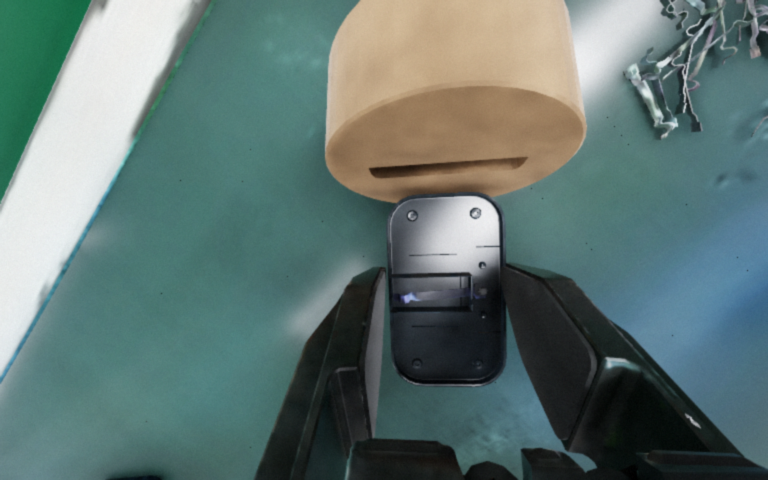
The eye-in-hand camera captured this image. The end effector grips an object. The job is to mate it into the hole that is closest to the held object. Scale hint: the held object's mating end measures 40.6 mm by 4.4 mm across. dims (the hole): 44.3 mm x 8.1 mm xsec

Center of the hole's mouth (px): [444, 168]
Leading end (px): [443, 193]
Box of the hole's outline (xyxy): [370, 157, 528, 178]
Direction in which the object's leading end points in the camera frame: [-0.04, -1.00, -0.08]
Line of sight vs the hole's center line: 65°
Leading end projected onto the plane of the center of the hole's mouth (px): [443, 188]
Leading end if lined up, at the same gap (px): [444, 174]
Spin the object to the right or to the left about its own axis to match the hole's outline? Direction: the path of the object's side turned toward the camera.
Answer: Left
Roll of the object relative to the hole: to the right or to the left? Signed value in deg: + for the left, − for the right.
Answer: -3
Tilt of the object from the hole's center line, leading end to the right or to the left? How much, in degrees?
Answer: Right, 1°
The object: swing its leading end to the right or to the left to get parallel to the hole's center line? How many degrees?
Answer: Left, 1°
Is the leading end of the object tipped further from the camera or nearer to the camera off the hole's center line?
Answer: Nearer
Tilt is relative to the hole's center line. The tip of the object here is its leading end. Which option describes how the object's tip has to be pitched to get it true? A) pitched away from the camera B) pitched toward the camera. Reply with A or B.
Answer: A
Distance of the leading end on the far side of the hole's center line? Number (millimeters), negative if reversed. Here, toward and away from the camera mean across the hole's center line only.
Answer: 16.1
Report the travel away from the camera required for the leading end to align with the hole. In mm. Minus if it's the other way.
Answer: -16.1
